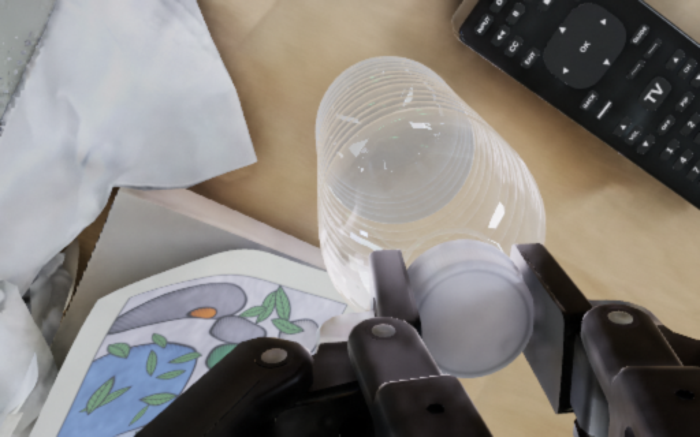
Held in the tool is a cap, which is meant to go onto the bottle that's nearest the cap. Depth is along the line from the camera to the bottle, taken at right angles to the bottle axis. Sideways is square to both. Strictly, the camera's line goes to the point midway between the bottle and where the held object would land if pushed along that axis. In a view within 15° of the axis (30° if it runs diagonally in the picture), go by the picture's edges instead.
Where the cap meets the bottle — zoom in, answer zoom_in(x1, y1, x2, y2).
zoom_in(380, 160, 600, 380)
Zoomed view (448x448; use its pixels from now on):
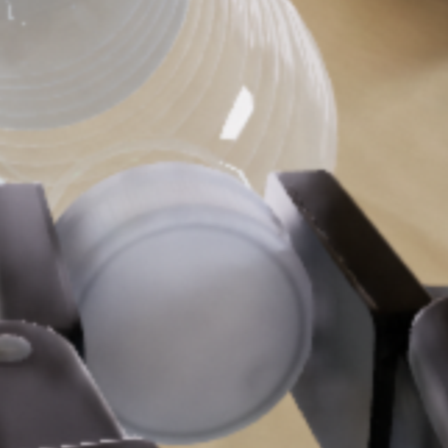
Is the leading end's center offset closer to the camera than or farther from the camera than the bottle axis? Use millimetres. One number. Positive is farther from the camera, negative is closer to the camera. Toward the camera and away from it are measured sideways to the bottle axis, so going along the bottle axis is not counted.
0
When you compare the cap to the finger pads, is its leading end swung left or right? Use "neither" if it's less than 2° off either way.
neither
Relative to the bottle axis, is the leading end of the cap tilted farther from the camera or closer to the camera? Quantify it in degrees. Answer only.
farther, 1°
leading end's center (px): [163, 284]
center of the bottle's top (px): [150, 256]
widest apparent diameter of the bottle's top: 245 px
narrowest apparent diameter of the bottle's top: 220 px
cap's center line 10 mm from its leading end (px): [181, 324]
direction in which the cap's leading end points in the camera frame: [-0.05, -0.31, 0.95]
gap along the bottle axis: 8 mm
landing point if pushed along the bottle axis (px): [150, 255]
